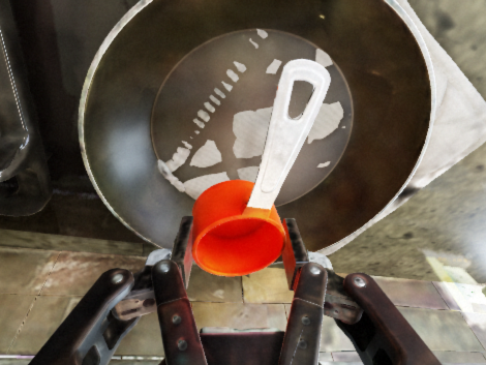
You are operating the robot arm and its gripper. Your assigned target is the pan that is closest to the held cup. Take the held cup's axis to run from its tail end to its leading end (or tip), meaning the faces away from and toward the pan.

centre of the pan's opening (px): [259, 174]
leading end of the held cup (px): [232, 209]
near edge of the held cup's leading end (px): [227, 179]
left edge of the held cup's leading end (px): [193, 217]
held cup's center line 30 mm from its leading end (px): [239, 246]
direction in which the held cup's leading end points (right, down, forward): [-0.16, -0.66, 0.74]
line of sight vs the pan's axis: 39°
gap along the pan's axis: 0.7 cm
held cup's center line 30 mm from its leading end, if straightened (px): [235, 247]
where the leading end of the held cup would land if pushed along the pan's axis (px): [232, 202]

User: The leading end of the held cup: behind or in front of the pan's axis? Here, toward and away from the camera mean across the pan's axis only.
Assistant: behind

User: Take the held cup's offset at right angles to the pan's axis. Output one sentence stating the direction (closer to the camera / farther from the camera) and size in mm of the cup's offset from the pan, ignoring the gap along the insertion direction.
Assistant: The cup is 20 mm farther from the camera.

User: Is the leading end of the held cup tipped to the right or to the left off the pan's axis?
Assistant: left
